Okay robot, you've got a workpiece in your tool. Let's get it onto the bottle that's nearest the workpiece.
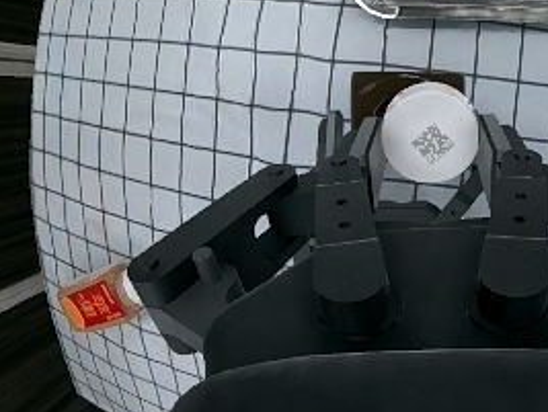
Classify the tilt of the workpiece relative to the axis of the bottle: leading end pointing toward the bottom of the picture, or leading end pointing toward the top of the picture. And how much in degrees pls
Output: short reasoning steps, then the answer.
Leading end at [430, 128]
10 mm back along its center line: [430, 136]
If it were straight, that would be at [431, 130]
The difference has a component of 6.0 px toward the bottom of the picture
At about 2.6 px/mm, that's 6.0 / 2.6 = 2.3 mm
Its back end leans asin(2.3 / 10) = 13° that way, so its leading end points toward the top of the picture
Answer: Up, 13°
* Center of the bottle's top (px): [405, 127]
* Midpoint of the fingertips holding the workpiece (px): [430, 144]
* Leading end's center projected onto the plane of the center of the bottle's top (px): [429, 126]
